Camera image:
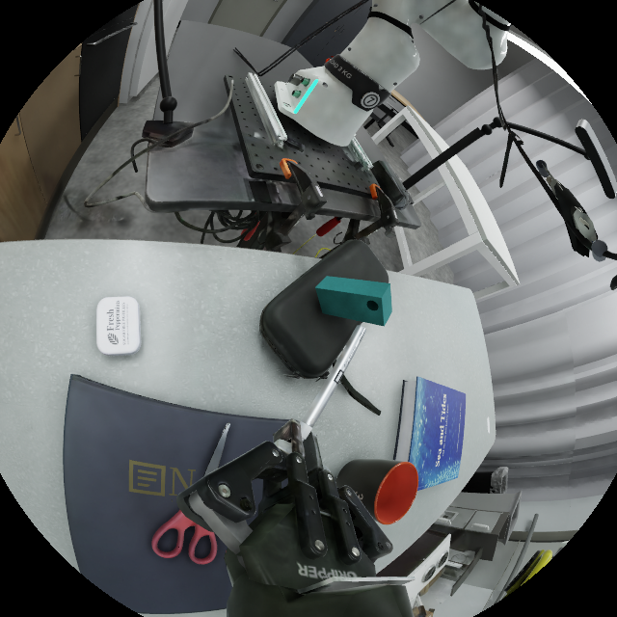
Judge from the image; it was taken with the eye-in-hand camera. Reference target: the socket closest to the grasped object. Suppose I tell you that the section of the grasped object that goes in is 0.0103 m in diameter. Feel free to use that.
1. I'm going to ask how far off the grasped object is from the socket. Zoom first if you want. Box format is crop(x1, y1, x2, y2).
crop(310, 270, 410, 370)
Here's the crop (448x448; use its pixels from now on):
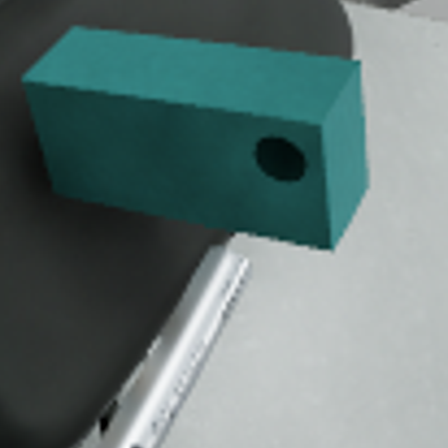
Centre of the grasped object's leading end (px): [230, 261]
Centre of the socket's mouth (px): [280, 159]
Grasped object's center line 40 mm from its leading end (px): [143, 421]
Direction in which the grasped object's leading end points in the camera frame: [0.51, -0.71, 0.49]
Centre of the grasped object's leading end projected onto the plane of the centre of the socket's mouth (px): [278, 187]
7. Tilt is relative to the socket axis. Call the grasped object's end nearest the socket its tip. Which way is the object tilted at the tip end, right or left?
Left
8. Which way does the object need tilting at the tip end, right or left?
Right
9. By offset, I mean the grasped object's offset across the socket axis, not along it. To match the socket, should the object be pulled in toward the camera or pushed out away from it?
Pulled in
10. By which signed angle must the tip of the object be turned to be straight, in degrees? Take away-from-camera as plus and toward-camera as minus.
+8°
